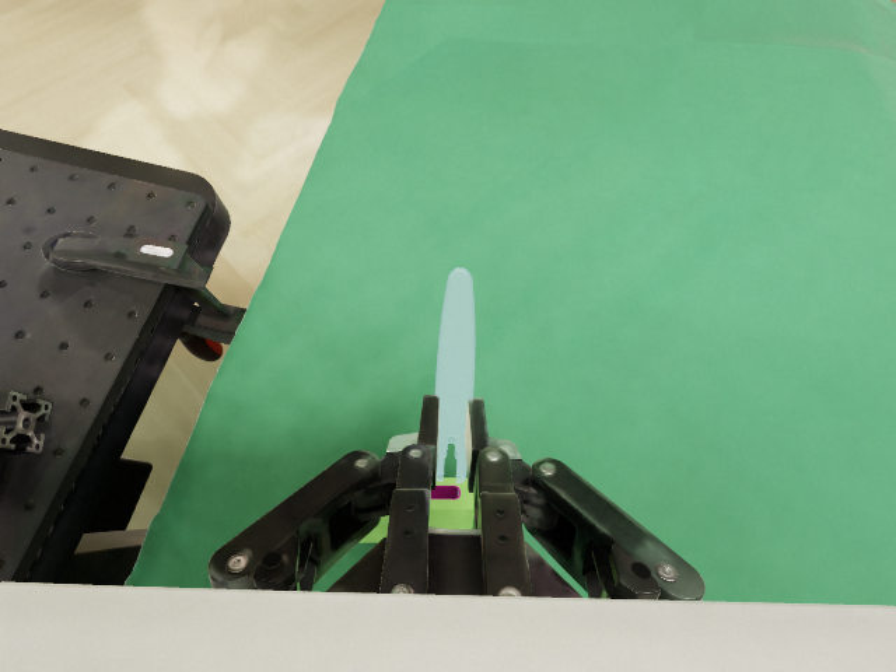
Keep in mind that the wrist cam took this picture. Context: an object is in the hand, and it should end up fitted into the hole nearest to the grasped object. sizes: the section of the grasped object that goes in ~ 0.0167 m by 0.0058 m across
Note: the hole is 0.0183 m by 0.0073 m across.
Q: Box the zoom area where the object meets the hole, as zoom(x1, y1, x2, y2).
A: zoom(390, 360, 540, 510)
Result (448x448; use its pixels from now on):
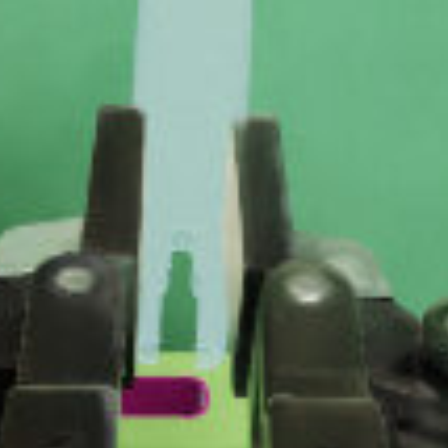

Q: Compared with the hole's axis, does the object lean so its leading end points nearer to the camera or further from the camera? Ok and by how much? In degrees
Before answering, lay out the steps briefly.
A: Leading end at [177, 353]
50 mm back along its center line: [189, 122]
If it were straight, that would be at [189, 160]
The difference has a component of 40.3 px further from the camera
At about 5.22 px/mm, that's 40.3 / 5.22 = 7.7 mm
Its back end leans asin(7.7 / 50) = 9° that way, so its leading end points nearer to the camera
Answer: Nearer, 9°

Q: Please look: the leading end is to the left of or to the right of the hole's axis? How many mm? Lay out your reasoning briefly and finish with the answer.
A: Leading end at [177, 353], hole at [151, 396]
Gap along the axis ≈ 11.1 mm
Pushed straight in, it lands at [174, 389]
Its miss has a component of 23.0 px to the right
Scale that way ≈ 5.78 px/mm
Offset = 23.0 / 5.78 = 4.0 mm
Answer: Right, 4.0 mm

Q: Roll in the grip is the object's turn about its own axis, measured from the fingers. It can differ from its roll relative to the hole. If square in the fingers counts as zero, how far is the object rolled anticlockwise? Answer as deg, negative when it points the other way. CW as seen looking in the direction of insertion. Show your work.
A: Across its leading end, its midline runs from [129, 349] to [224, 357]
Square in the fingers, that would run from [129, 352] to [225, 354]
So it's rolled about 4° clockwise
Answer: -4

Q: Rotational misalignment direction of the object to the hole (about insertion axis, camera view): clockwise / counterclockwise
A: clockwise

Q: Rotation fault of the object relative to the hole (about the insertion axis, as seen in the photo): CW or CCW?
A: CW
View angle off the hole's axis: 31°
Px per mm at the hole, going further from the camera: 5.3
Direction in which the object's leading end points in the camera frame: [-0.03, 0.85, 0.52]
